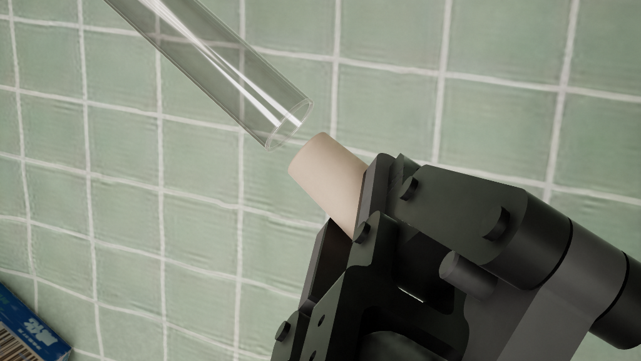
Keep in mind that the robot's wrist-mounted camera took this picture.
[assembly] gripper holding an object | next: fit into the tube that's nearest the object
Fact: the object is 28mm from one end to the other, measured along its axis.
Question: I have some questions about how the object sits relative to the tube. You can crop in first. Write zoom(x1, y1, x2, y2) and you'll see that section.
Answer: zoom(220, 50, 390, 220)
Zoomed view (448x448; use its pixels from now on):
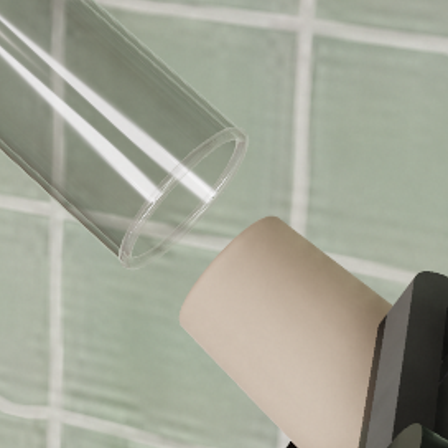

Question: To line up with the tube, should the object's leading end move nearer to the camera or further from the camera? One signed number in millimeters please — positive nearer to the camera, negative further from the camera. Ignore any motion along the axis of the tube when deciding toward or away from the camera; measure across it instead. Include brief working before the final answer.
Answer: Leading end at (226, 268), tube at (188, 202)
Gap along the axis ≈ 8.8 mm
Pushed straight in, it lands at (166, 214)
Its miss has a component of 9.0 px nearer to the camera
Scale that way ≈ 2.3 px/mm
Offset = 9.0 / 2.3 = 3.9 mm
=> -3.9

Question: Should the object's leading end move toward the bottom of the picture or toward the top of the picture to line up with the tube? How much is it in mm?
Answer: 2.6 mm up
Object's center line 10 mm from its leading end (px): (295, 330)
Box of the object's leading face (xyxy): [175, 212, 275, 324]
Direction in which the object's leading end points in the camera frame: [-0.73, -0.66, 0.19]
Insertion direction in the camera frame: [-0.73, -0.66, 0.17]
